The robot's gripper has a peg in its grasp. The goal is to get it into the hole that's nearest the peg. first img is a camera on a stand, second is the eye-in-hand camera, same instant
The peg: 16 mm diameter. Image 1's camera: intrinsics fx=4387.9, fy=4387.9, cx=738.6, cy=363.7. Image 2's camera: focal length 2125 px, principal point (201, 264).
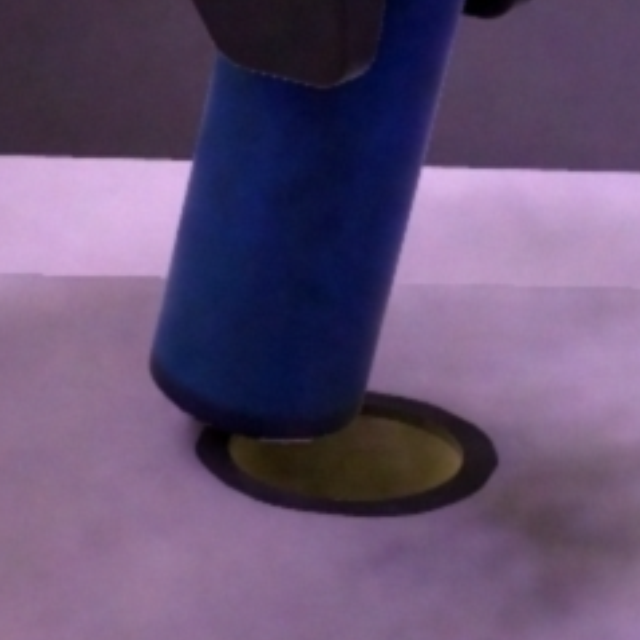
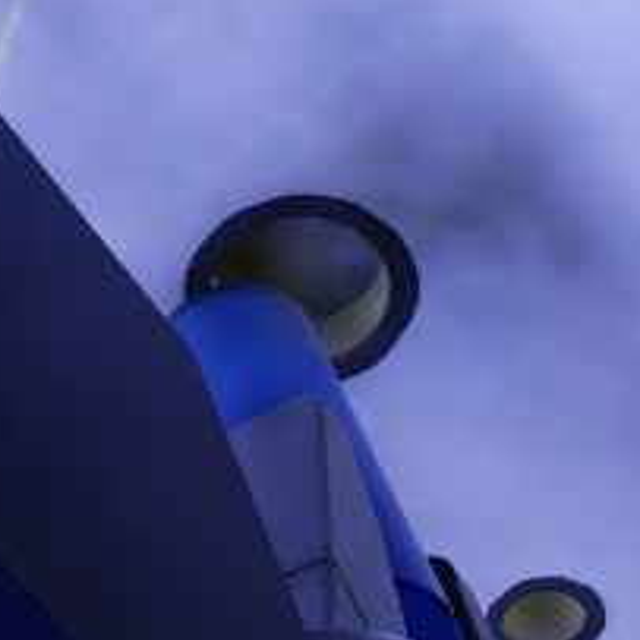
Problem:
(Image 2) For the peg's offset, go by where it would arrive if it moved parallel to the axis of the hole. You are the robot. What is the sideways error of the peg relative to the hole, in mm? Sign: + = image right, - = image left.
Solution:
-6.7 mm

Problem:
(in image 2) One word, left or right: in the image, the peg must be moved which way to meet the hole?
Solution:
right

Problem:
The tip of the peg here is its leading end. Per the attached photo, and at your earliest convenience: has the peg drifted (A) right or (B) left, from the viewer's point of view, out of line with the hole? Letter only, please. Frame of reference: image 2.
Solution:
B

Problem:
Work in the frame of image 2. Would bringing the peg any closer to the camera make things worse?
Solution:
No

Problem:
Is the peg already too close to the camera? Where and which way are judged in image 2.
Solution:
No

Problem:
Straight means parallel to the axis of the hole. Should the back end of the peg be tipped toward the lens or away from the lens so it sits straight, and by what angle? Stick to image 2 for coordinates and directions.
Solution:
Away from the lens, 5.5°

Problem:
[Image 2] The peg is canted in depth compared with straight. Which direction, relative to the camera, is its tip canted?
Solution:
Away from the camera

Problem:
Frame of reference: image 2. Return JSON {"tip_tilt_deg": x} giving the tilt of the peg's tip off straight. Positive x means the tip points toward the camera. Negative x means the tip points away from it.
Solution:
{"tip_tilt_deg": -5.5}

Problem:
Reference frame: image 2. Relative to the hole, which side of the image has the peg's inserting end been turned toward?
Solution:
Left
